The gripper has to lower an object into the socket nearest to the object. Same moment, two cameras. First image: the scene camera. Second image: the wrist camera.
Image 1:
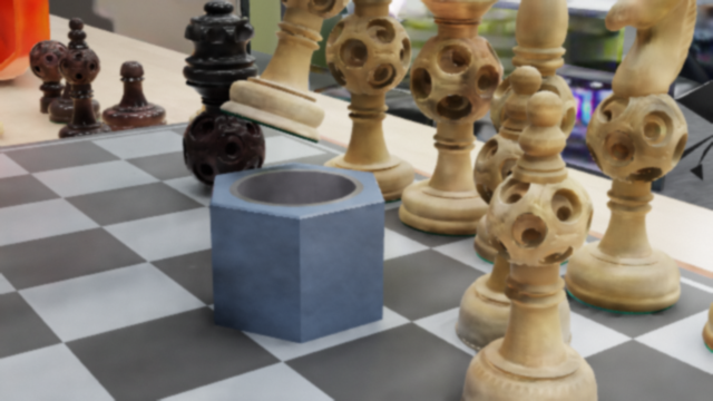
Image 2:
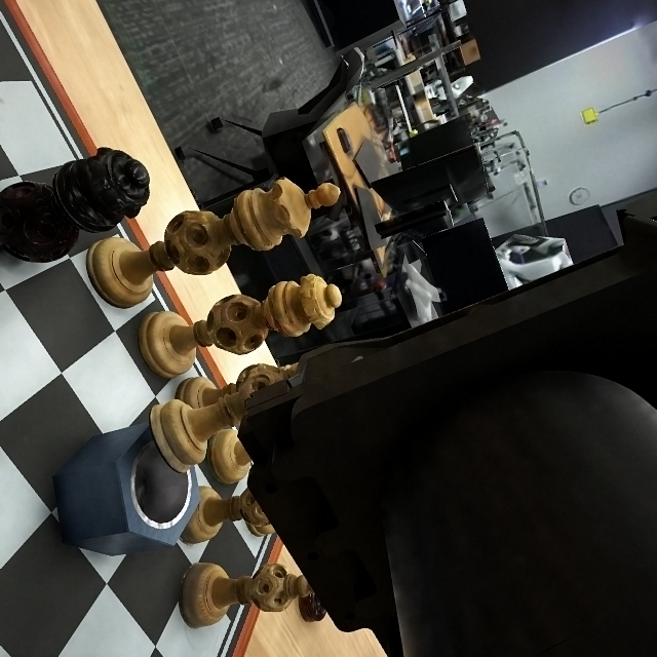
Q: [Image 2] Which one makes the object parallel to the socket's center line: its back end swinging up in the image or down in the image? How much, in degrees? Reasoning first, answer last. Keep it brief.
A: Leading end at [168, 439]
30 mm back along its center line: [238, 405]
If it were straight, that would be at [233, 423]
The difference has a component of 18.1 px up in the image
At about 2.67 px/mm, that's 18.1 / 2.67 = 6.8 mm
Its back end leans asin(6.8 / 30) = 13° that way, so its leading end points down in the image
Answer: down, 13°
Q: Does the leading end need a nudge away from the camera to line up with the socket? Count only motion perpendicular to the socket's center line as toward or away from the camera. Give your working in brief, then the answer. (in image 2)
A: Image 2: leading end at [168, 439], socket at [162, 482]
Image 1: leading end at [269, 127], socket at [296, 186]
Let g be the gap along the axis, d the offset away from image 2's camera, and s the offset downward in image 2
s ≈ -15.8 mm
In image 2 it looks 3.8 mm out along the axis: 0.75 g + 0.66 d + 0.03 s = 3.8
In image 1 it looks -7.3 mm across the axis (right is positive): 1.0 d - 0.01 s = -7.3
Solving: g = 12.3 mm, d = -7.5 mm
Answer: yes
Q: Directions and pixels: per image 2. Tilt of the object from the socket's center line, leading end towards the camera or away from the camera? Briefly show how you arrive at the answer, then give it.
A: If it were straight, the object would be seen about 50° from end-on
It's seen about 70° from end-on
Its back end leans 70 - 50 = 20° away from the camera, so its leading end points towards the camera
Answer: towards
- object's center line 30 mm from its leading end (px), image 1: [302, 23]
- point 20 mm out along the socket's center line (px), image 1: [295, 111]
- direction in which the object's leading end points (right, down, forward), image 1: [-0.31, 0.95, 0.04]
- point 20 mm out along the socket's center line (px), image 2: [203, 474]
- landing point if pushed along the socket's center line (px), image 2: [143, 445]
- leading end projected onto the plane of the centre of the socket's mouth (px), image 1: [269, 170]
